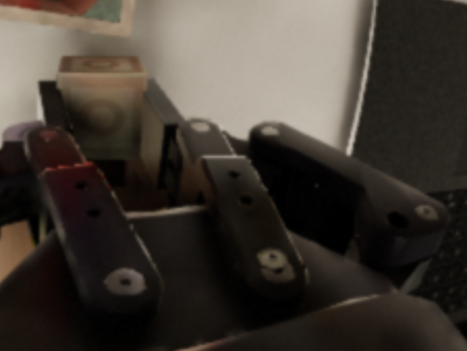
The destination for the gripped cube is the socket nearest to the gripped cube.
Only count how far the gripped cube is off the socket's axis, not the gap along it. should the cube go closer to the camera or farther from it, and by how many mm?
closer to the camera, 8.0 mm
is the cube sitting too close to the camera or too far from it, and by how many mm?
too far from the camera, 8.0 mm
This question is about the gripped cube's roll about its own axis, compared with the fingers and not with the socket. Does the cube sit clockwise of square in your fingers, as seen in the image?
Yes
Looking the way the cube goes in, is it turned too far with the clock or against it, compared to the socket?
With it
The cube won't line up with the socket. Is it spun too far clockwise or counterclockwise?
It's spun 7° too far clockwise.
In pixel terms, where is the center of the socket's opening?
[91, 169]
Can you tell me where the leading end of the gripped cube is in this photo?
[99, 144]
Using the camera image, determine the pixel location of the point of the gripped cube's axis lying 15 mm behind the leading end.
[100, 103]
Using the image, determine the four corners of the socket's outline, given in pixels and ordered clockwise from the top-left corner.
[46, 154], [126, 152], [143, 185], [49, 189]
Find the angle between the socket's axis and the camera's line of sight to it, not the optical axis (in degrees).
67 deg
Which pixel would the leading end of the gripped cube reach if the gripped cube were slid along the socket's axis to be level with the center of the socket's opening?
[98, 160]
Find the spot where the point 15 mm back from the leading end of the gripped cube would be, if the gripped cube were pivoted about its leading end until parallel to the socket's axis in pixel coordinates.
[100, 103]
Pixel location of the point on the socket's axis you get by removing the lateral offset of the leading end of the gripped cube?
[92, 152]
